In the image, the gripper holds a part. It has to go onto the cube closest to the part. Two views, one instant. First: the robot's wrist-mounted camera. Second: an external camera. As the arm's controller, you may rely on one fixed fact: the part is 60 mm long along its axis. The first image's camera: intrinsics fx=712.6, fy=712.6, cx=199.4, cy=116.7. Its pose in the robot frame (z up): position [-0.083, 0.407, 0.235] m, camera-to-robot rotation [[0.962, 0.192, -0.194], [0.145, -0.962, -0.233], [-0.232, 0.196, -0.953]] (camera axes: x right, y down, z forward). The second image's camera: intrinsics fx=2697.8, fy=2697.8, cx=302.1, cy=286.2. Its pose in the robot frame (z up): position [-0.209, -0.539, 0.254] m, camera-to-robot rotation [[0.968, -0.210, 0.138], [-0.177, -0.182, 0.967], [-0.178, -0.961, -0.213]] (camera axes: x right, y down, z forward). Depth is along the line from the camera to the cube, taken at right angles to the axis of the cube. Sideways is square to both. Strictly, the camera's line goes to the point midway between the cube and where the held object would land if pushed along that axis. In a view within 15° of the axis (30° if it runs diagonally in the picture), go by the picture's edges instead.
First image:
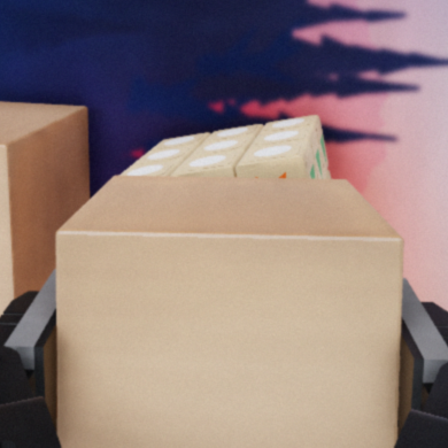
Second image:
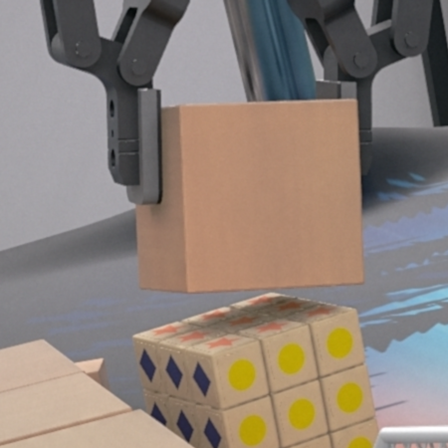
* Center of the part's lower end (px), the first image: (228, 291)
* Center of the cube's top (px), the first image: (220, 269)
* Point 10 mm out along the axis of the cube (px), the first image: (212, 284)
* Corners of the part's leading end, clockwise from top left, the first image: (112, 174), (348, 178), (342, 407), (112, 400)
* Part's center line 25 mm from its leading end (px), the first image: (227, 328)
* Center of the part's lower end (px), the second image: (249, 286)
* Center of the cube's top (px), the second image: (242, 320)
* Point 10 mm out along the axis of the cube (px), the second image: (237, 291)
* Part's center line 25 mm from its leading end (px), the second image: (246, 210)
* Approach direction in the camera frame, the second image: [0.18, 0.96, 0.21]
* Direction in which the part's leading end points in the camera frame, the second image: [0.04, 1.00, 0.04]
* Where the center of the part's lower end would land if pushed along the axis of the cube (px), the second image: (255, 318)
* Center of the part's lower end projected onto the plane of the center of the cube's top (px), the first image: (235, 274)
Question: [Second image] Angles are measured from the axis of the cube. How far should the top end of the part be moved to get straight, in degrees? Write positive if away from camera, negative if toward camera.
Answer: -10°
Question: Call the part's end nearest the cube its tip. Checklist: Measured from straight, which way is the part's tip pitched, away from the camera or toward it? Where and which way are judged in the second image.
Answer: The tip is pitched 10° toward the camera.
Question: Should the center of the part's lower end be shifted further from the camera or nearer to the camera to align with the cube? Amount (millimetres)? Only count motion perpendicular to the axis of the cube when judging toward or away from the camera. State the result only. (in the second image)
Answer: 0.0 mm
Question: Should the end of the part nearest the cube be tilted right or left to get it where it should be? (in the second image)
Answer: right
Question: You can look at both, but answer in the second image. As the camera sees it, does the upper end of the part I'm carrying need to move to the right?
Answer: No
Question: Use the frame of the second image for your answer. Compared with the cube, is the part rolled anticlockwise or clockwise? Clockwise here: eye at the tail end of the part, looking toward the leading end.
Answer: Clockwise
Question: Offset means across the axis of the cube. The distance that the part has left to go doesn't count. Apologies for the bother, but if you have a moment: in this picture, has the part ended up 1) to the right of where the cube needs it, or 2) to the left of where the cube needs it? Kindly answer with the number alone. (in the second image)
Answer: 1
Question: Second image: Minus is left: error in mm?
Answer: 4.3 mm
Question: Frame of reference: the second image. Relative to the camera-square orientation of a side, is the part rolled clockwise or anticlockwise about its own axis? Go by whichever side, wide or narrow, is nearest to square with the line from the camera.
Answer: Anticlockwise
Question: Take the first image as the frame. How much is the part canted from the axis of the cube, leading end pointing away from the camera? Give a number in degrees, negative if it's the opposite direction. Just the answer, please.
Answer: 11
